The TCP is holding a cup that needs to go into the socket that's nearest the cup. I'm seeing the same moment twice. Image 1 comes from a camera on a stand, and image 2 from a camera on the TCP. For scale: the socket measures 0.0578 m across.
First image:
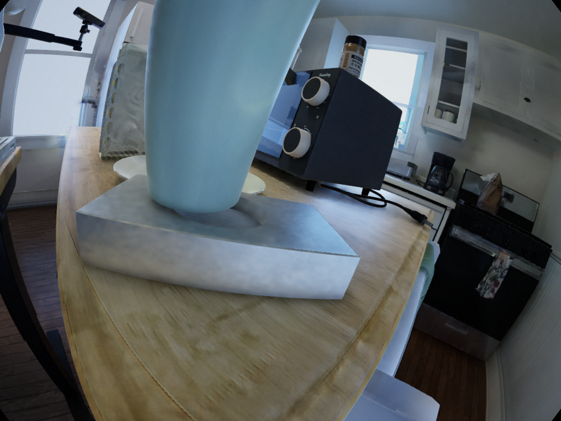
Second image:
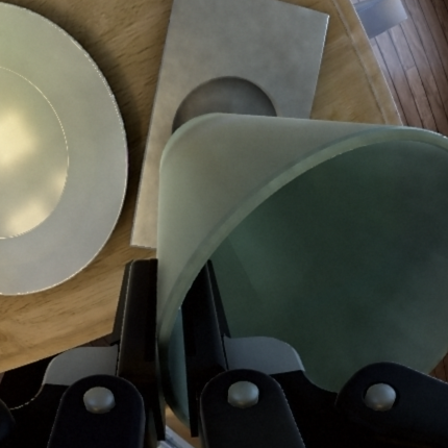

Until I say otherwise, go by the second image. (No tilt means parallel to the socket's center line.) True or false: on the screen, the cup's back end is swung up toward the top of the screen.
False
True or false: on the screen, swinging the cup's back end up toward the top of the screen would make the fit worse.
False
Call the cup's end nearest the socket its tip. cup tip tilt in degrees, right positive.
-5.9
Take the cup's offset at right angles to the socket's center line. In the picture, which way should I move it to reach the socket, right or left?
right
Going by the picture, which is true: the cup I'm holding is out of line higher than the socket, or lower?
lower
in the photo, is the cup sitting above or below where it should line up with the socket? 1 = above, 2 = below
2
